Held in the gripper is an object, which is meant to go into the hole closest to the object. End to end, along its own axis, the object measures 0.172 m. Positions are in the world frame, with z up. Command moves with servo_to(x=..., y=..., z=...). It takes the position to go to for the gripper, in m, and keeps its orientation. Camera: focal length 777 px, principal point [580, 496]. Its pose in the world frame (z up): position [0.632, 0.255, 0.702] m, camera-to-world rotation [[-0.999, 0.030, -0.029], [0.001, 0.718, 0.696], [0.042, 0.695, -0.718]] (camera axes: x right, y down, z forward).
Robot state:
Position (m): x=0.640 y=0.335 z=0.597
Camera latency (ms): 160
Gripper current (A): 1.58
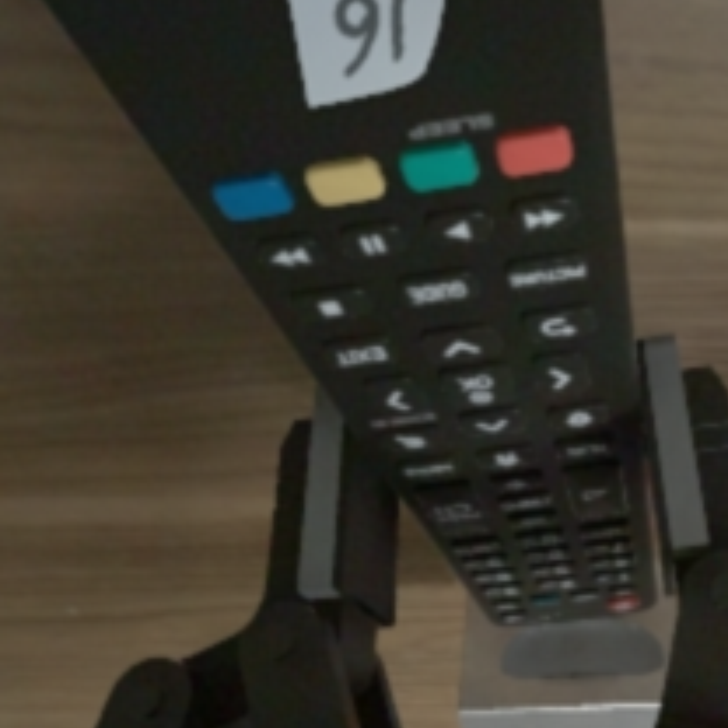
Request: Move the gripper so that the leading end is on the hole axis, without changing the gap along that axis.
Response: servo_to(x=0.638, y=0.335, z=0.597)

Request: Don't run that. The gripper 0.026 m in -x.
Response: servo_to(x=0.614, y=0.335, z=0.597)
